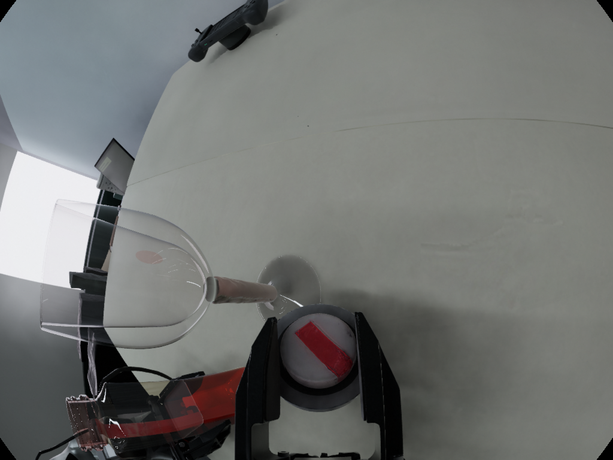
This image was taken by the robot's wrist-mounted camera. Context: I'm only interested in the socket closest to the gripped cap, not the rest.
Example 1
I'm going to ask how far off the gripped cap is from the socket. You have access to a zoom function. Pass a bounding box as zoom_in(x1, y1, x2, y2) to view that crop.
zoom_in(250, 290, 400, 440)
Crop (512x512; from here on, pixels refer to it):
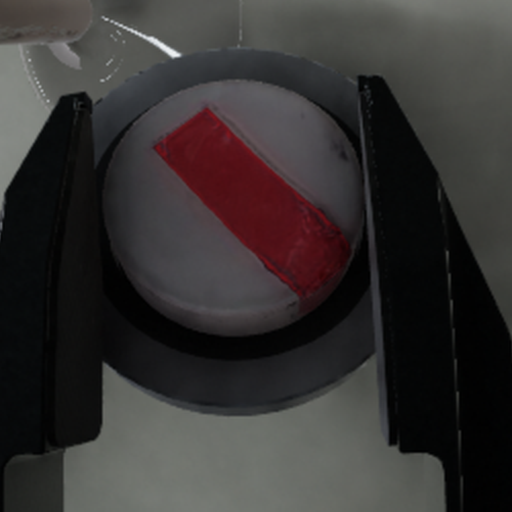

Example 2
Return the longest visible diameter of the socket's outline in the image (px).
256 px

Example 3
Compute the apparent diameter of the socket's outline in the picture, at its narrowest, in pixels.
232 px

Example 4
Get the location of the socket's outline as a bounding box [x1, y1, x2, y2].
[107, 102, 362, 336]

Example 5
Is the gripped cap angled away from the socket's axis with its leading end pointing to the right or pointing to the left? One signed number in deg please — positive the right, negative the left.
1

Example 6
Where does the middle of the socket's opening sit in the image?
x=235, y=214

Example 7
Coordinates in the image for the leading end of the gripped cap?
x=236, y=220

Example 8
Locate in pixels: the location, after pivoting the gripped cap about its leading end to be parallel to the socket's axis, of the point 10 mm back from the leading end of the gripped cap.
x=235, y=201

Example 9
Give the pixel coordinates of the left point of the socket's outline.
x=107, y=219

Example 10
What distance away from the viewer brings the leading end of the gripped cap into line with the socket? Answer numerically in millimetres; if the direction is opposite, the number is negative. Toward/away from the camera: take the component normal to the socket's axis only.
1.9

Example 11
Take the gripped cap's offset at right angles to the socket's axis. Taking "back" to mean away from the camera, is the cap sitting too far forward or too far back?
too far forward

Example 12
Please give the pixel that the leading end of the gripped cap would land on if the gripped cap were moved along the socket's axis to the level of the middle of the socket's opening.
x=236, y=225

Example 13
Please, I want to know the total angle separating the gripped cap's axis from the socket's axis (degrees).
1°
